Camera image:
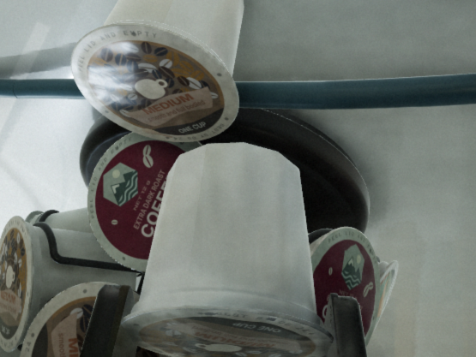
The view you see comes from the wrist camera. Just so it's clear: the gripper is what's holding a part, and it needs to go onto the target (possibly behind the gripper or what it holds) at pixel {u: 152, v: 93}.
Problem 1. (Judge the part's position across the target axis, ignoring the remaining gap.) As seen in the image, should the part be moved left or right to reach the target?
Left
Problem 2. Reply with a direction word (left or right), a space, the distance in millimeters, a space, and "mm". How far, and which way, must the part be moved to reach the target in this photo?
left 29.4 mm
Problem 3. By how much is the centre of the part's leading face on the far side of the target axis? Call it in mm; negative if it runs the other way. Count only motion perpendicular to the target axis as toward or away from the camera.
3.2
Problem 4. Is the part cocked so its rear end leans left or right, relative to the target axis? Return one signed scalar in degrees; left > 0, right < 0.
-9
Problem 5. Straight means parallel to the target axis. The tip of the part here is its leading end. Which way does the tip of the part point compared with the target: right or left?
Left
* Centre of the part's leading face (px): (234, 177)
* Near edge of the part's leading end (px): (251, 142)
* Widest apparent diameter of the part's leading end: 131 px
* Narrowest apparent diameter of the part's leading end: 66 px
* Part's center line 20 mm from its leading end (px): (231, 243)
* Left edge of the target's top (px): (69, 67)
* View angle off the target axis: 53°
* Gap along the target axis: 17.4 mm
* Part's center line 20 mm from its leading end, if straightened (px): (219, 241)
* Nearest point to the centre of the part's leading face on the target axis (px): (135, 140)
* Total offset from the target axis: 29.6 mm
